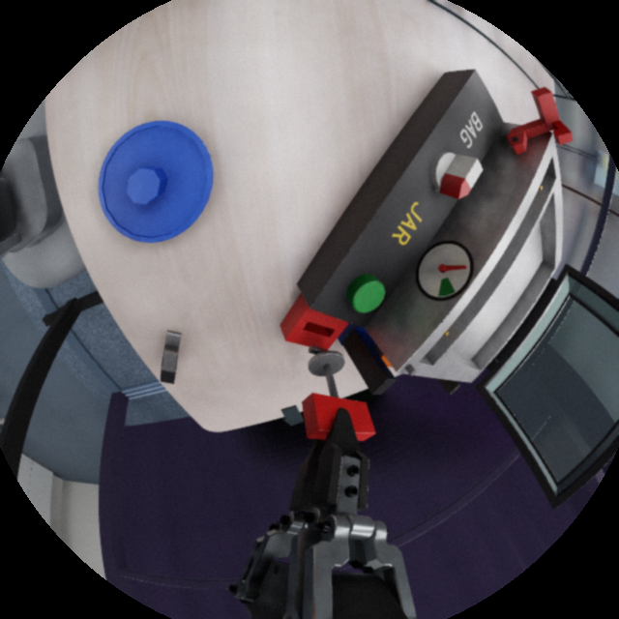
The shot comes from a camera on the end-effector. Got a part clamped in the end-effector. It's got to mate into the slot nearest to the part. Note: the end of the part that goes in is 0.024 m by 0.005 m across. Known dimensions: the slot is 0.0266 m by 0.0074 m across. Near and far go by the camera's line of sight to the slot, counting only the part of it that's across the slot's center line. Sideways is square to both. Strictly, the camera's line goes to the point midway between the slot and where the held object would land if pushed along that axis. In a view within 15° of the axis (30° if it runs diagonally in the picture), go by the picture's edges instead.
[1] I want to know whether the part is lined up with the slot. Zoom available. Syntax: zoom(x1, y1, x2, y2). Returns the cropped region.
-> zoom(260, 300, 410, 450)
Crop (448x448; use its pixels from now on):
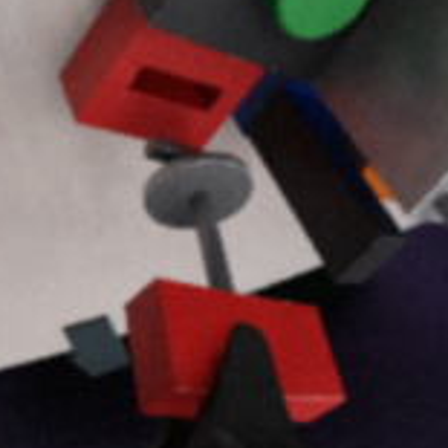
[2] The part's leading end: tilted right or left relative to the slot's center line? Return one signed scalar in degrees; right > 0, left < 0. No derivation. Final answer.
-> 9.9
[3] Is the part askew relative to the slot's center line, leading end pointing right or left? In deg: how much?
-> 9.9 degrees right
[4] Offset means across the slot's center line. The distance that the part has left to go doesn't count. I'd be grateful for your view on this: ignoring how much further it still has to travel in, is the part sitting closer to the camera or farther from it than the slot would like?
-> farther
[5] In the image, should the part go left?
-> No
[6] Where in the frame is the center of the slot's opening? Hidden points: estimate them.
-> [177, 90]
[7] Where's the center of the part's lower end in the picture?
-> [187, 149]
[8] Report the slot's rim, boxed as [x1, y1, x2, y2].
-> [127, 65, 224, 112]
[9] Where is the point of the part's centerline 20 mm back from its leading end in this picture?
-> [203, 214]
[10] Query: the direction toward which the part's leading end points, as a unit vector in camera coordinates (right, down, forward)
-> [-0.14, -0.62, 0.77]
